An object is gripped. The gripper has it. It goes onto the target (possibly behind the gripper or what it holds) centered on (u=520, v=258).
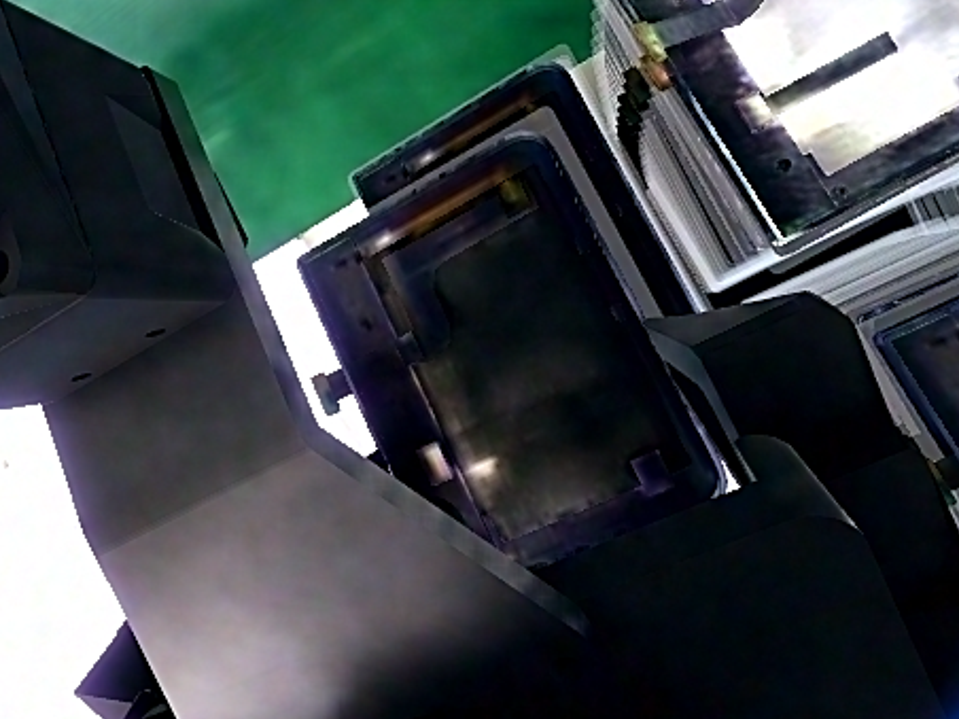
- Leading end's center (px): (500, 364)
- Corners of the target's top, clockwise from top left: (349, 176), (557, 48), (726, 356), (484, 465)
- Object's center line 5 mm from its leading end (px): (496, 366)
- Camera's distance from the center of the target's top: 19.7 cm
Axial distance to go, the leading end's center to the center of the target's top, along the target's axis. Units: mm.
Hard to tell when looking along the axis: probably 18 to 39 mm. A side view would help.
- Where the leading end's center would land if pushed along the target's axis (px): (516, 356)
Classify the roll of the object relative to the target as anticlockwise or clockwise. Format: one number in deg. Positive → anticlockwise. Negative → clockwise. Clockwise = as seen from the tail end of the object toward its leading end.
0
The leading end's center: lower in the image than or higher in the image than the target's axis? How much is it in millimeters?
35 mm lower
